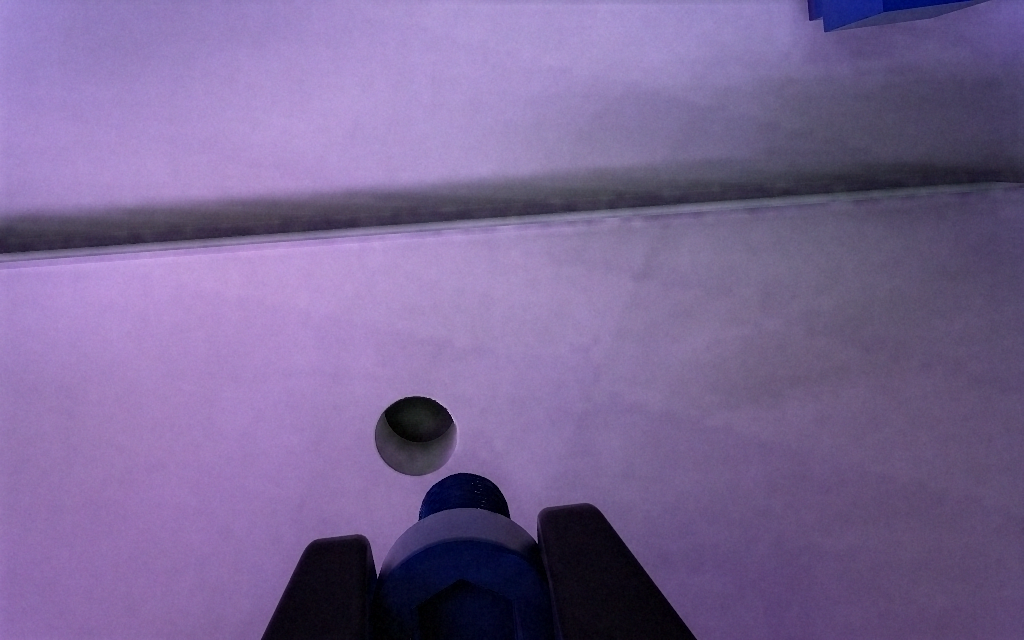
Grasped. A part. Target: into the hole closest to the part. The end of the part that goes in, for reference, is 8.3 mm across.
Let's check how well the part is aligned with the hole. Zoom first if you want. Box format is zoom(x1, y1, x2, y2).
zoom(310, 310, 640, 640)
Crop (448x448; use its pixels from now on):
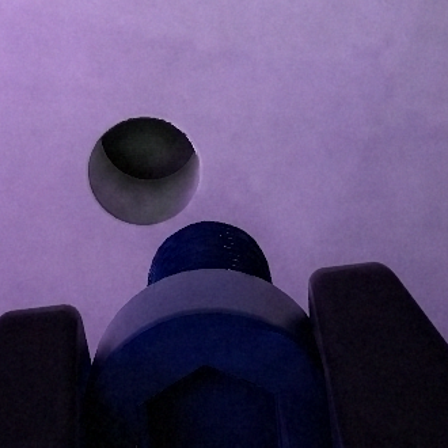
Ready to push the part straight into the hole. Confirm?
Not yet. Tilt the part's tail end 4° to the far side, pivoting on its leading end. Move the part 5 mm left and 1 mm to the near side. Then guide it straight in.
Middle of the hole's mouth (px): [144, 171]
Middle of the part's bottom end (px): [209, 278]
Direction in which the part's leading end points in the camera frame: [-0.04, -0.08, 1.00]
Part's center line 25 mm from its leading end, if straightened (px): [215, 444]
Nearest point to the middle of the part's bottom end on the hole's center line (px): [133, 257]
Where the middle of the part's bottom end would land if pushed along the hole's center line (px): [206, 189]
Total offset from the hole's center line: 5 mm
